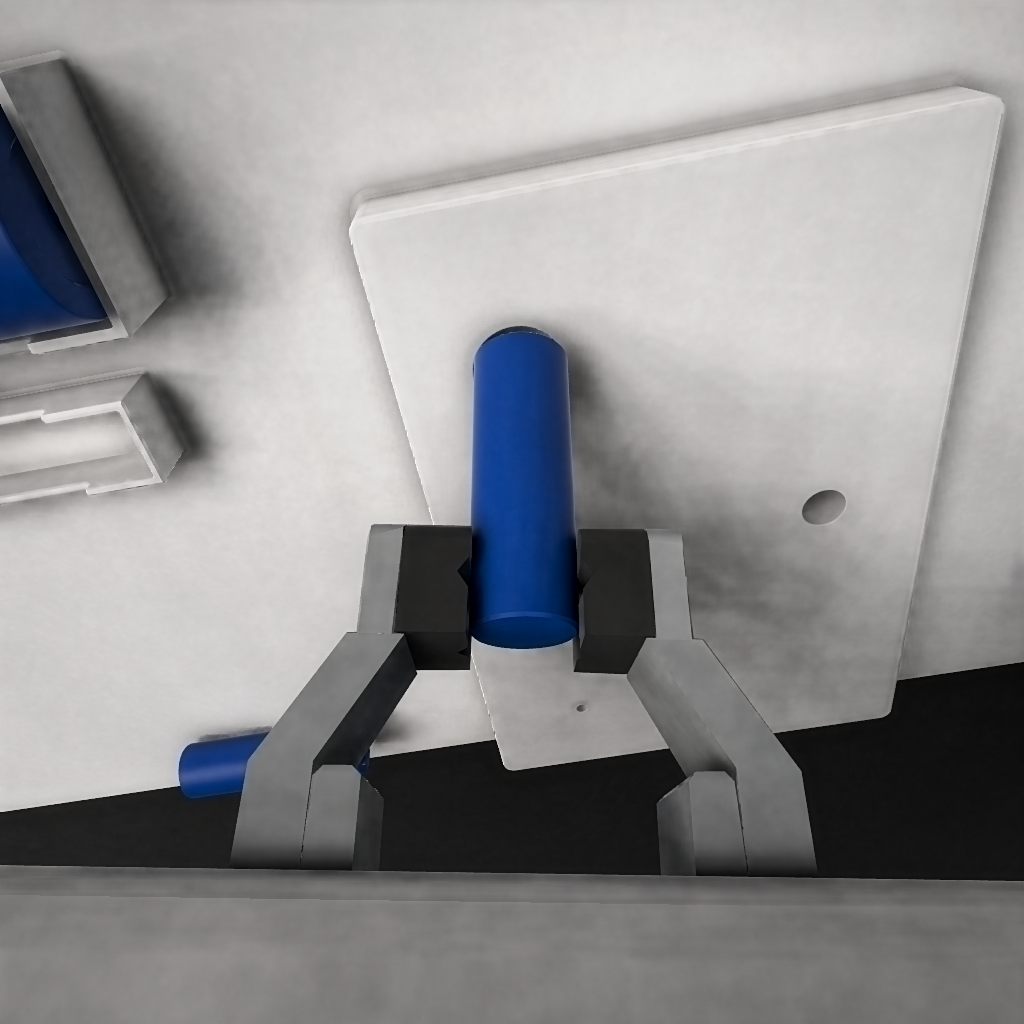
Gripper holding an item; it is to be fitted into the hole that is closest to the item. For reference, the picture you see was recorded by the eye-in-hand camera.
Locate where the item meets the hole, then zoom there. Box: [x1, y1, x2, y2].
[210, 250, 790, 830]
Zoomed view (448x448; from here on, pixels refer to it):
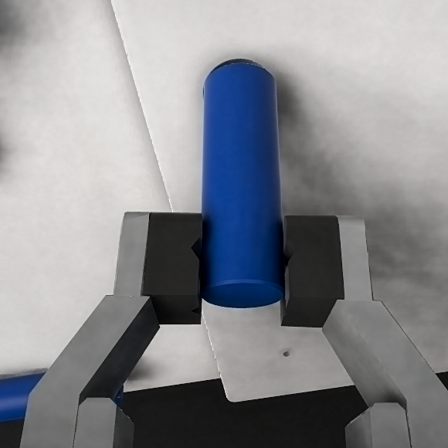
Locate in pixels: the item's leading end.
(240, 85)
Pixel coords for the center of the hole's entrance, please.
(239, 93)
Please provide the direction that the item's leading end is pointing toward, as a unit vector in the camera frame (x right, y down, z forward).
[-0.01, -0.89, 0.45]
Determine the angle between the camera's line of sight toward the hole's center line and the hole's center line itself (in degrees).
25 deg
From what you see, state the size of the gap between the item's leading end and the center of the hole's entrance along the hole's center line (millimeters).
6.3 mm
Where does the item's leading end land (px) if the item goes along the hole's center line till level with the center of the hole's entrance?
(238, 74)
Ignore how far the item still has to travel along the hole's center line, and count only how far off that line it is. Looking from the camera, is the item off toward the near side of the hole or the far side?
Near side
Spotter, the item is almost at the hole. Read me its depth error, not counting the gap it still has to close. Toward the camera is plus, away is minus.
+4.8 mm
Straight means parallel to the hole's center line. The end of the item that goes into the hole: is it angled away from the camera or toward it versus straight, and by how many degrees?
Toward the camera, 27°
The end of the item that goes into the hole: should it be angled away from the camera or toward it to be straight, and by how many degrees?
Away from the camera, 27°
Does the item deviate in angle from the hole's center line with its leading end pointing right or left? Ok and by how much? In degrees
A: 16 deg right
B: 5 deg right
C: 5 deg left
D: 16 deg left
B
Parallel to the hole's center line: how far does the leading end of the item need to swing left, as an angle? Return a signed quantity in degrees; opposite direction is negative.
5
